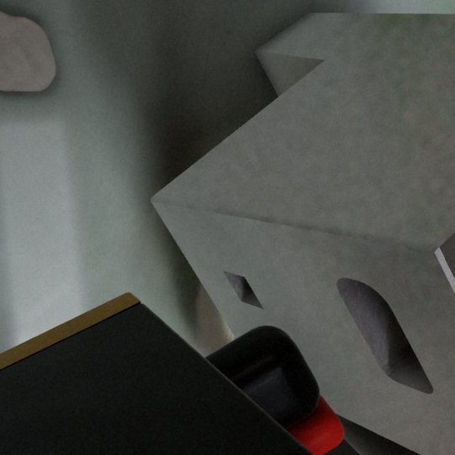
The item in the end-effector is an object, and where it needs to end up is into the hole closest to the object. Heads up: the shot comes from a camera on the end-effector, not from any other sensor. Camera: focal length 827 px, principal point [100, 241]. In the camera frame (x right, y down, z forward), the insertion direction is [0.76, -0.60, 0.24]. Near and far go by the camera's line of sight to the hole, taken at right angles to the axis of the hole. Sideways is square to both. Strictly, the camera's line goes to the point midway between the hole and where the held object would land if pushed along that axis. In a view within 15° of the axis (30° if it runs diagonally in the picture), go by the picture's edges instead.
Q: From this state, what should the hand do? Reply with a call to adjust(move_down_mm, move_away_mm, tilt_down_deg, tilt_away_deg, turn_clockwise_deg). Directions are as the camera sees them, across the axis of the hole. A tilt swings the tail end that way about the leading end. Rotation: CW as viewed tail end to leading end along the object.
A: adjust(2.3, -0.2, 12, -14, -1)

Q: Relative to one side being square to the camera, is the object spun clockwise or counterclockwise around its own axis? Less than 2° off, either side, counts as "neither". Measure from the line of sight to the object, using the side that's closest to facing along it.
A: Clockwise

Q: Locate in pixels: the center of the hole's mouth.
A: [382, 335]

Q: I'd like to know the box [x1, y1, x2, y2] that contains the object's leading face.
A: [280, 320, 350, 436]

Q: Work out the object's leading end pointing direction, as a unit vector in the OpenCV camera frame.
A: [0.85, -0.52, -0.06]

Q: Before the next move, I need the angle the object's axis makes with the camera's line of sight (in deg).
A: 86

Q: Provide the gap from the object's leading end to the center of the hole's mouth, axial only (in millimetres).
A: 12

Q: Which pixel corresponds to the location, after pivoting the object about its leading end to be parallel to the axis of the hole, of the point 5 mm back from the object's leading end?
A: [288, 399]
